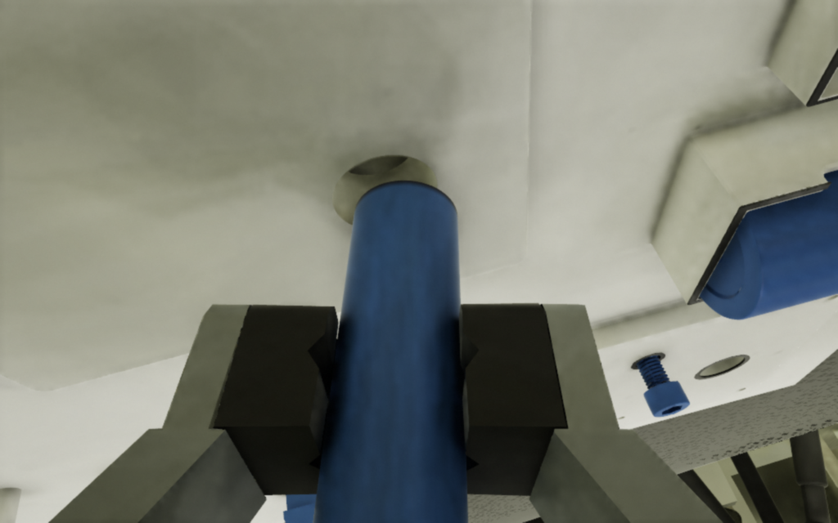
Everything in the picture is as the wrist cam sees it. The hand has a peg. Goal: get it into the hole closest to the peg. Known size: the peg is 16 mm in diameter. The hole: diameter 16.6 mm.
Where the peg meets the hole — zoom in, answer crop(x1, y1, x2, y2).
crop(100, 13, 610, 523)
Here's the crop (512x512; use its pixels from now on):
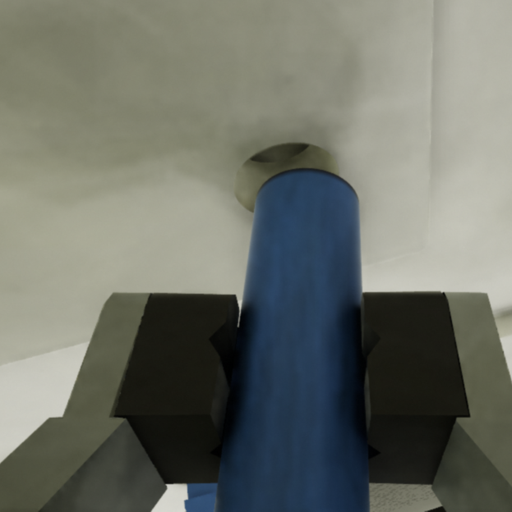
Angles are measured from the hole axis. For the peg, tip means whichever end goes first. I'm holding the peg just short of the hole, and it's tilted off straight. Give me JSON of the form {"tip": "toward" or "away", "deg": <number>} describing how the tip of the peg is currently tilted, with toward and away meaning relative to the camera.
{"tip": "away", "deg": 6}
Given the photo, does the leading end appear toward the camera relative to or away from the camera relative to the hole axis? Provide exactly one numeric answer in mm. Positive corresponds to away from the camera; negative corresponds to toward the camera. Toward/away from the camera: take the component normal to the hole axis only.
0
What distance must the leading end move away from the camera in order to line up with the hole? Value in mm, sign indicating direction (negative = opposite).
0
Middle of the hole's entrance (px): (287, 183)
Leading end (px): (307, 204)
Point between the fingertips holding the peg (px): (301, 313)
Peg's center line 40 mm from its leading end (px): (294, 471)
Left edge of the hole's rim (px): (235, 196)
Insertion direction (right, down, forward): [-0.21, -0.80, 0.56]
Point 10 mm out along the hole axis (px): (299, 232)
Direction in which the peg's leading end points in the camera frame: [0.02, -0.78, 0.63]
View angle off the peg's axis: 46°
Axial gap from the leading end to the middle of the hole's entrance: 5 mm
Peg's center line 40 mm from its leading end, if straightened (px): (378, 469)
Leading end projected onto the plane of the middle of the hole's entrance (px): (301, 181)
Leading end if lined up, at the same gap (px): (292, 206)
